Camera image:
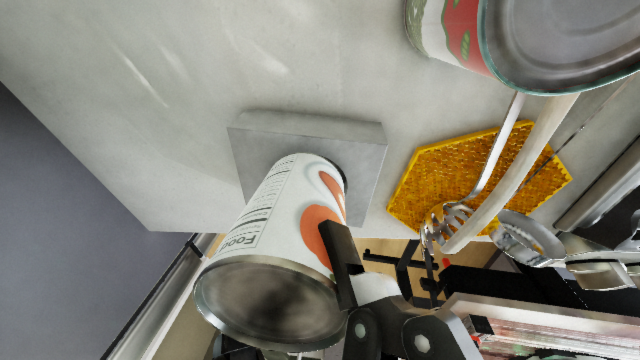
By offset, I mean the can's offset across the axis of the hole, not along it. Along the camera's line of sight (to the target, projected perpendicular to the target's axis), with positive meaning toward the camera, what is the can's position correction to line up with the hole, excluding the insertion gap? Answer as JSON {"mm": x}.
{"mm": -9}
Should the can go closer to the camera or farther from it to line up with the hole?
Farther
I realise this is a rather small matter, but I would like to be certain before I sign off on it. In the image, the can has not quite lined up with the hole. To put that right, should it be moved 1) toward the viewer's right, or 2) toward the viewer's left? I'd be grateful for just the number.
1
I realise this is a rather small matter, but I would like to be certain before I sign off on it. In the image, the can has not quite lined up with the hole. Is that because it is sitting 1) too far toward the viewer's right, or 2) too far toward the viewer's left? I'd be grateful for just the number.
2
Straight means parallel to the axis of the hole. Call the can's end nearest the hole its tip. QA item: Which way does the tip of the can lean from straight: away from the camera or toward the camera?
The tip leans 10° away from the camera.
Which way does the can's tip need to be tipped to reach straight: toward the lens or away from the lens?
Toward the lens, by 10°.
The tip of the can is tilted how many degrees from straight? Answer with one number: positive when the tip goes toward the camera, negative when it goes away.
-10°
